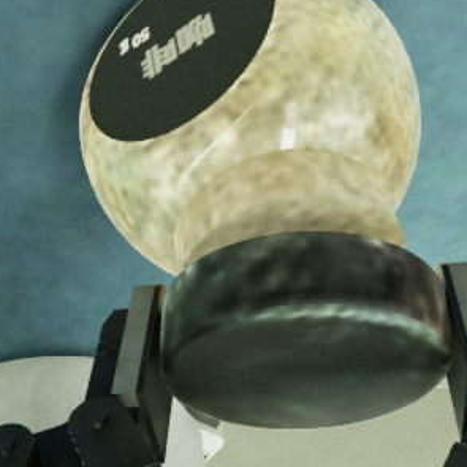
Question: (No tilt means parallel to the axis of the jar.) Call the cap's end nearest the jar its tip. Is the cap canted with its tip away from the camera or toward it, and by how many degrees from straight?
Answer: Tip toward the camera, 3°

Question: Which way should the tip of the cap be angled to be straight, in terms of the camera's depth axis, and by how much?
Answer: Away from the camera, 3°

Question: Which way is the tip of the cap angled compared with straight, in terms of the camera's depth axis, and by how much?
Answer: Toward the camera, 3°

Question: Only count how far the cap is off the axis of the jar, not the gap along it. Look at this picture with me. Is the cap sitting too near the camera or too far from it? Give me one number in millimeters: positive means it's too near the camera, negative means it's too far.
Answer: -2.1 mm

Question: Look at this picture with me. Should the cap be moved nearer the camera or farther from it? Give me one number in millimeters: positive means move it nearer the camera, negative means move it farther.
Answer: +2.1 mm

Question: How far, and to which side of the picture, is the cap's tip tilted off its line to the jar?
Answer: 11° to the right

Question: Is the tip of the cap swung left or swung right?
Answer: It's swung right.

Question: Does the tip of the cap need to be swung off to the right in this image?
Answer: No.
